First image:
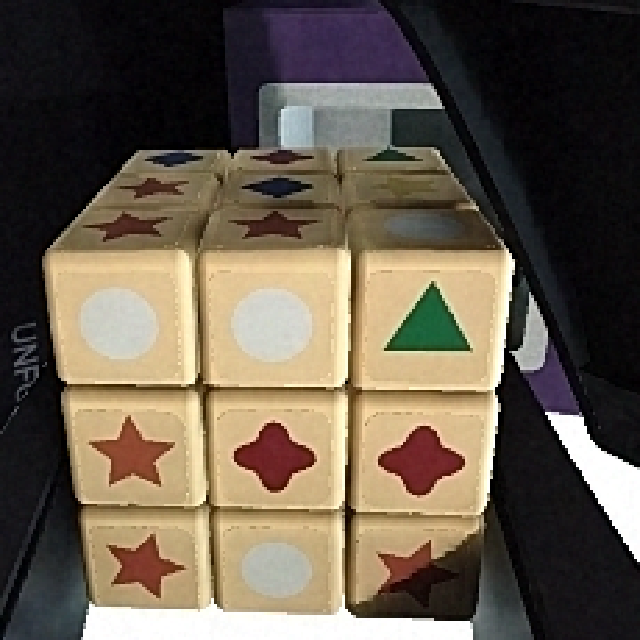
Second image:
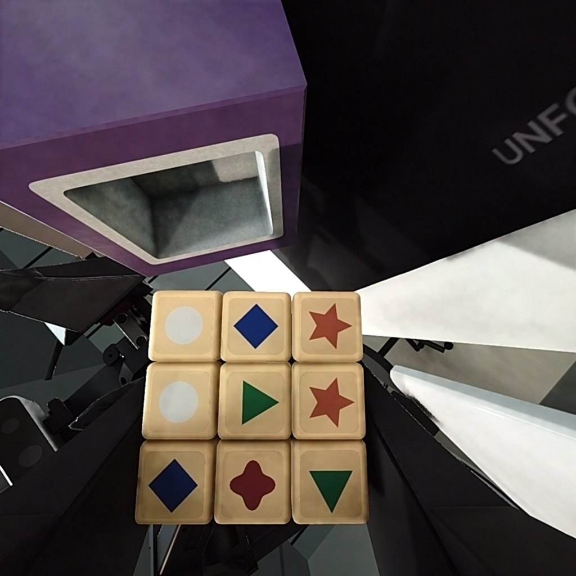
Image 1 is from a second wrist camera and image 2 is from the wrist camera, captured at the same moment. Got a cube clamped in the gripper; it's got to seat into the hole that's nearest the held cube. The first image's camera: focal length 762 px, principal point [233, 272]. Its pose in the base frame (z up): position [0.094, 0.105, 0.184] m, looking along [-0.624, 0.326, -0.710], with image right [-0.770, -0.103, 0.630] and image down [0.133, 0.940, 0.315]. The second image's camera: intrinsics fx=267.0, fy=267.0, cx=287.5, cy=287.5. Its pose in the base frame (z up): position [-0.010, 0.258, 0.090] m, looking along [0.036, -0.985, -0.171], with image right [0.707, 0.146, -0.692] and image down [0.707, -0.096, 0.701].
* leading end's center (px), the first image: [284, 286]
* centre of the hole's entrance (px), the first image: [403, 231]
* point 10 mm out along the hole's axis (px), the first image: [398, 248]
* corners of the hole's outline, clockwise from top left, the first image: [279, 105], [553, 111], [522, 353], [285, 326]
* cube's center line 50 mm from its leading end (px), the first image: [275, 425]
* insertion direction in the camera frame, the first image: [0.31, -0.43, 0.85]
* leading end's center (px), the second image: [264, 300]
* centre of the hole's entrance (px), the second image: [196, 219]
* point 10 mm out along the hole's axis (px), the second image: [200, 242]
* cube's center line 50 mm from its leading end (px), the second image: [262, 443]
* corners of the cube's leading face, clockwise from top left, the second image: [151, 288], [361, 288], [327, 307], [209, 307]
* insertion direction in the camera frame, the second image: [-0.23, -0.95, 0.22]
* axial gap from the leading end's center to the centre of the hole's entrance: 37.8 mm
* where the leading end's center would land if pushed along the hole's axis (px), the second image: [244, 211]
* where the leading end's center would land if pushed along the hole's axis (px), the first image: [323, 217]
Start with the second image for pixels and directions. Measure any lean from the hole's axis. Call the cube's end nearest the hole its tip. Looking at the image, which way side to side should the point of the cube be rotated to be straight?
Left
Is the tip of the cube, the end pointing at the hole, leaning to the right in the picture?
Yes
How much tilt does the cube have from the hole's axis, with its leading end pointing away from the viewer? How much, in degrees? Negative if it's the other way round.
-6
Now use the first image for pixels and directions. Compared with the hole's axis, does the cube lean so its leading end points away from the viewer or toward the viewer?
away
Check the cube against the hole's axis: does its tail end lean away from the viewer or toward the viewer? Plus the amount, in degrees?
toward, 8°
